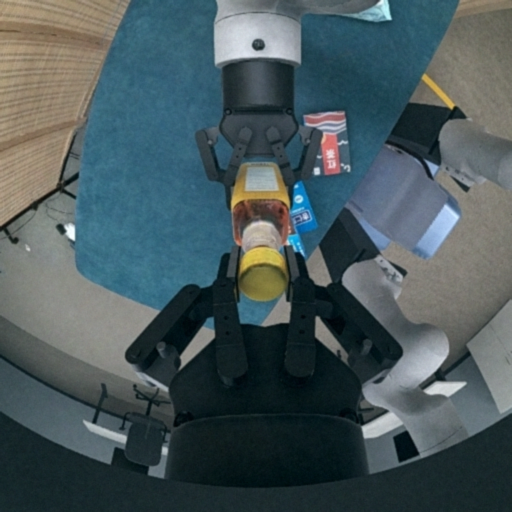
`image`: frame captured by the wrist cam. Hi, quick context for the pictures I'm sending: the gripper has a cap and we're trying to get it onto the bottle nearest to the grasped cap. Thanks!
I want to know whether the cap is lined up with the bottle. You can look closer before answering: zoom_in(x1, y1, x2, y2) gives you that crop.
zoom_in(210, 210, 320, 320)
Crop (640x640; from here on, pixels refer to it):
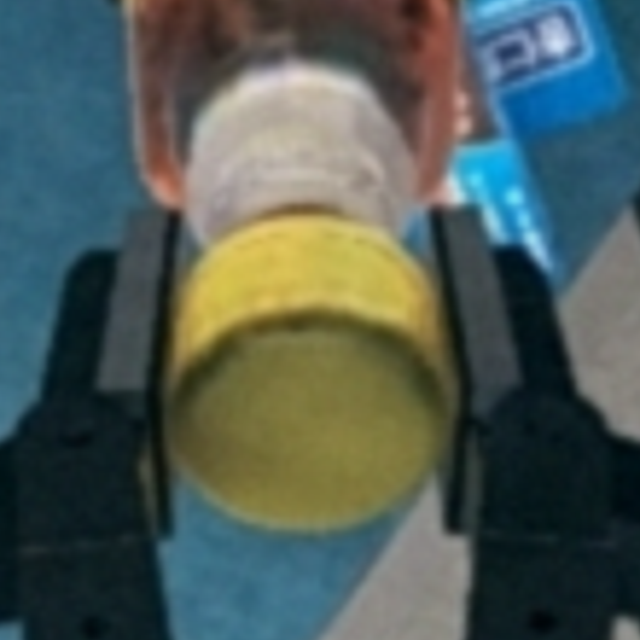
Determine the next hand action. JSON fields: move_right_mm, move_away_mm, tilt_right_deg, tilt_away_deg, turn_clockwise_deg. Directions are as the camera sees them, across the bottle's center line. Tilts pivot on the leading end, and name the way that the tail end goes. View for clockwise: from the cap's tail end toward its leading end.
{"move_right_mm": -0.1, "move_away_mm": 6.8, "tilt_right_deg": 0, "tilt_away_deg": -1, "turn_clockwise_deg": 0}
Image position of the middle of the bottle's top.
(303, 272)
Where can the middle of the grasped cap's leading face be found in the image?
(306, 320)
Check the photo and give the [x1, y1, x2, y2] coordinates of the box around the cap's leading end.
[176, 211, 435, 418]
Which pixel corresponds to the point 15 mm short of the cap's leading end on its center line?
(308, 401)
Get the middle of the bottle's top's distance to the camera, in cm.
19.3 cm
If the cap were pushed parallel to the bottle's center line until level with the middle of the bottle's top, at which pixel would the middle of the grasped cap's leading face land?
(303, 230)
